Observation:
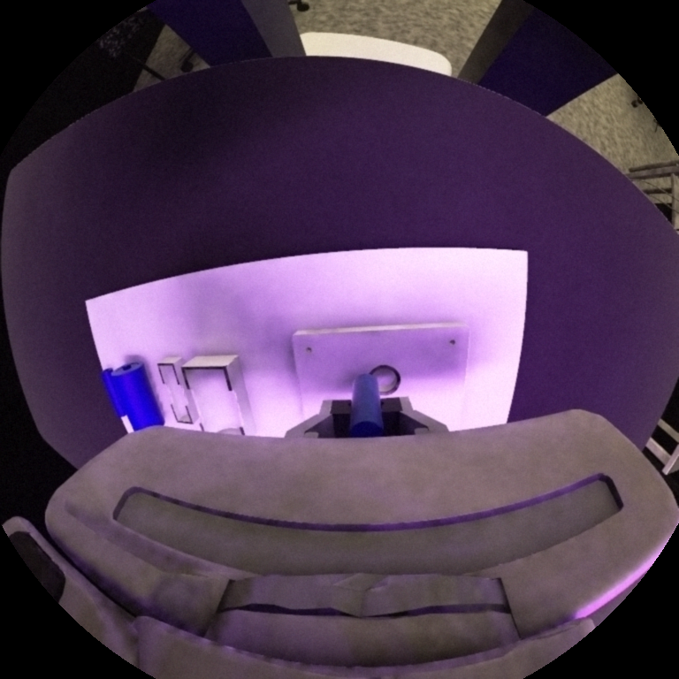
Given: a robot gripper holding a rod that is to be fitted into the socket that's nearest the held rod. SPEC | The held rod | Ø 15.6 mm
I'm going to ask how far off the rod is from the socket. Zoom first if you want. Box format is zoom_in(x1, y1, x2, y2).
zoom_in(300, 340, 410, 450)
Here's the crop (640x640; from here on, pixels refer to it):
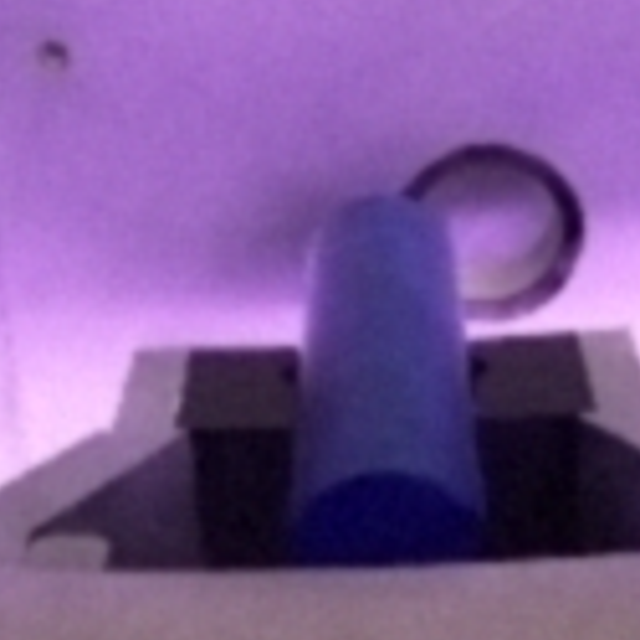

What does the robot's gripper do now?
Move the rod 0.0113 m right and 0.0029 m away from the camera. Then push it straight in.
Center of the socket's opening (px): [486, 235]
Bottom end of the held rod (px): [382, 259]
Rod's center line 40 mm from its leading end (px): [387, 488]
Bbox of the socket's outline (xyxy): [408, 164, 562, 303]
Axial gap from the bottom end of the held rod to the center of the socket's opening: 0.0089 m
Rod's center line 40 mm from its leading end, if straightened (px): [385, 486]
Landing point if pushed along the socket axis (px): [381, 221]
